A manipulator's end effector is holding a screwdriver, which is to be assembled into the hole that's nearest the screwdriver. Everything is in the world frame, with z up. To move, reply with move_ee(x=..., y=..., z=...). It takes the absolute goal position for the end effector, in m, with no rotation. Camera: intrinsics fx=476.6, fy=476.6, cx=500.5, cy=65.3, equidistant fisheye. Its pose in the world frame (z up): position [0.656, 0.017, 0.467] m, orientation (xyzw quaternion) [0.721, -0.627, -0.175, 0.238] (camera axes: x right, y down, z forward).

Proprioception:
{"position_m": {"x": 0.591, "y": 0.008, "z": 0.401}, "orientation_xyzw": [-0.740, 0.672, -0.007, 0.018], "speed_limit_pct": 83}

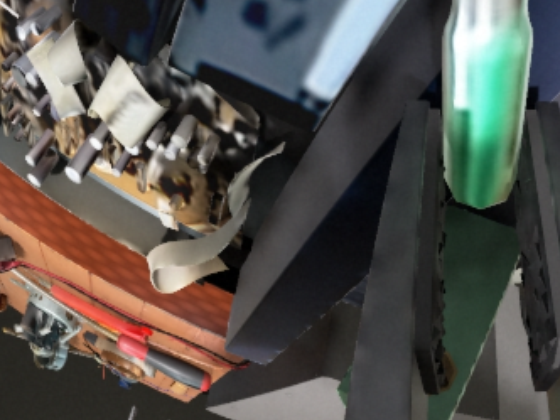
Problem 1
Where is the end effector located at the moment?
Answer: {"x": 0.591, "y": 0.008, "z": 0.401}
